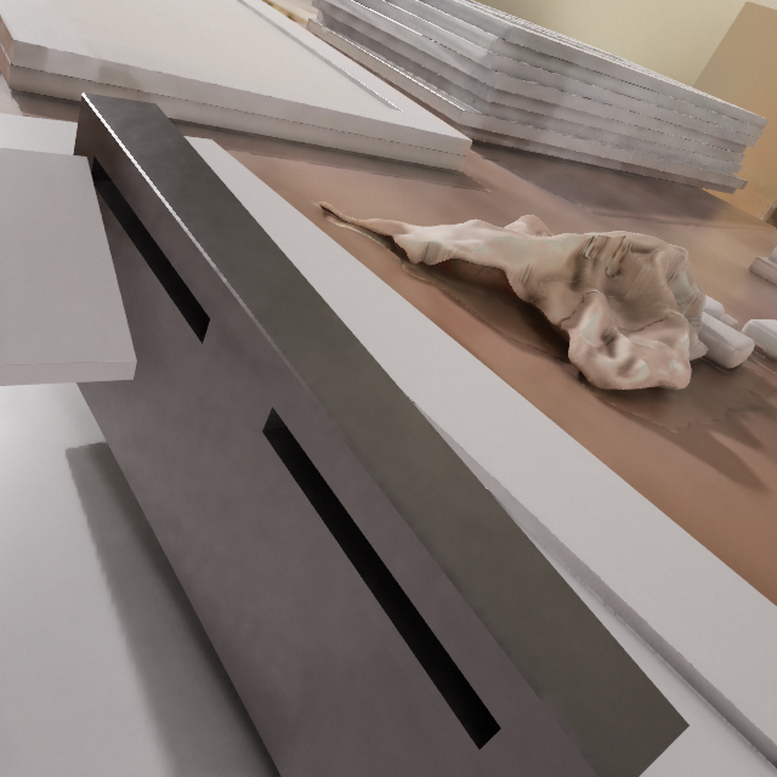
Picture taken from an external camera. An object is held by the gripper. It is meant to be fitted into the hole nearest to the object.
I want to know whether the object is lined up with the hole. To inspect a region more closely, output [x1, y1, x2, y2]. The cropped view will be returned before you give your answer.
[0, 100, 420, 520]
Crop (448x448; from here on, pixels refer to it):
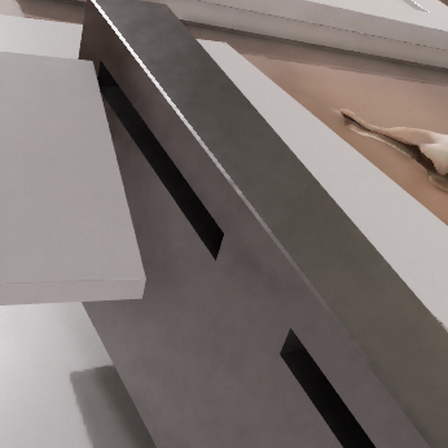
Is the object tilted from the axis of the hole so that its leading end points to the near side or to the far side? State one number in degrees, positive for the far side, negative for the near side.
-11
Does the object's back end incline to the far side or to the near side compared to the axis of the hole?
far side
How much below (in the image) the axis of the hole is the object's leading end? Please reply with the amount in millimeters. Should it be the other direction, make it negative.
2.9
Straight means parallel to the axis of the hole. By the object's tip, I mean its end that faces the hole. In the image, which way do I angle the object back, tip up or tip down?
Tip up
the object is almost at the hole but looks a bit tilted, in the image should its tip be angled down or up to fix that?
its tip should be angled up.
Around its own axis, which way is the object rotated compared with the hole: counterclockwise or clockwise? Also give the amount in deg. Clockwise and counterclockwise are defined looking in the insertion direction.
8 degrees clockwise
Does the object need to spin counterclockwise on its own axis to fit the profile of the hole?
yes
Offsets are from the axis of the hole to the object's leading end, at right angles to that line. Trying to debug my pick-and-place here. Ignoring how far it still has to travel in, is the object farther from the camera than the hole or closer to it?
Closer
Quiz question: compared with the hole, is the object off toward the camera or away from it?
Toward it
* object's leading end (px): (115, 168)
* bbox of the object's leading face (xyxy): [90, 60, 146, 298]
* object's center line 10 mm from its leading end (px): (50, 166)
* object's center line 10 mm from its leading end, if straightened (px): (53, 168)
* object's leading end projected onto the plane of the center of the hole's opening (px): (158, 168)
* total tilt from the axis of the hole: 12 degrees
